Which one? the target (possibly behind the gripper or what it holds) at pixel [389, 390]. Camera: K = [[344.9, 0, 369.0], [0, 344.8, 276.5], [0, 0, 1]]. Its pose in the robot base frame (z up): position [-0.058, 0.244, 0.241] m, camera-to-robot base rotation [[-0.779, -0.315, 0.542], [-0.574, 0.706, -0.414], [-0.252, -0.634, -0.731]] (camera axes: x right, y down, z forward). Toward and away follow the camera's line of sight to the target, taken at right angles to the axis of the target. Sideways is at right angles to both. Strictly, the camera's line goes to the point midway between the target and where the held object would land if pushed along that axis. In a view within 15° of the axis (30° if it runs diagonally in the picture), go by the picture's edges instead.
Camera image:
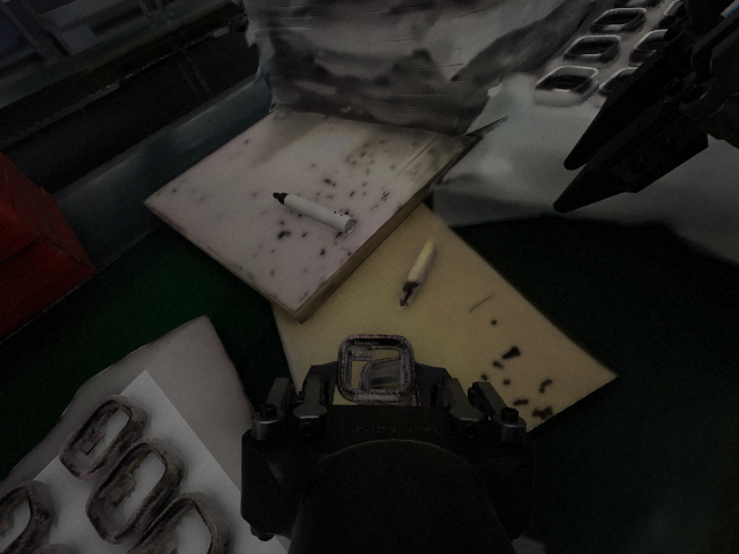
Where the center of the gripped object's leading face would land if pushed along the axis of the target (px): [379, 377]
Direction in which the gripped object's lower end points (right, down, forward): [-0.03, 0.64, 0.77]
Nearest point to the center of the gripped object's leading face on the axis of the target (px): [385, 383]
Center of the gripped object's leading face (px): [375, 370]
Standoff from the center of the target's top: 10.8 mm
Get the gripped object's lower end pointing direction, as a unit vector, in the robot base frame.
[0.24, 0.15, -0.96]
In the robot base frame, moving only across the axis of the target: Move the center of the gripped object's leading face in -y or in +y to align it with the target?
+y
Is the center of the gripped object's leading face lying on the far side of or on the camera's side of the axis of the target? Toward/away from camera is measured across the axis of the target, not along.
Far side
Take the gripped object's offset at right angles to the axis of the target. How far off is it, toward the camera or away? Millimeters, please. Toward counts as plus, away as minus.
-11.5 mm
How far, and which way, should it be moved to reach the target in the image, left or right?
1.5 mm right
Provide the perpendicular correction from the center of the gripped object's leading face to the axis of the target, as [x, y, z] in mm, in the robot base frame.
[-10.9, 4.1, 0.0]
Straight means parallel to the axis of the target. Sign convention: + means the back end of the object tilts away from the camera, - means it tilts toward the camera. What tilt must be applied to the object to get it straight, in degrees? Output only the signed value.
+8
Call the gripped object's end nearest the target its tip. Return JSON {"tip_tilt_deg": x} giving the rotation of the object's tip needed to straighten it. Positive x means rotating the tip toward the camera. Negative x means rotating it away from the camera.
{"tip_tilt_deg": 8}
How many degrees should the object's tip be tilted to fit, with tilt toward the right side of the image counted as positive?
14°
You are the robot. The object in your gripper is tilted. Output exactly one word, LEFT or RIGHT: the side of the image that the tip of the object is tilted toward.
LEFT
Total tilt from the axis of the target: 16°
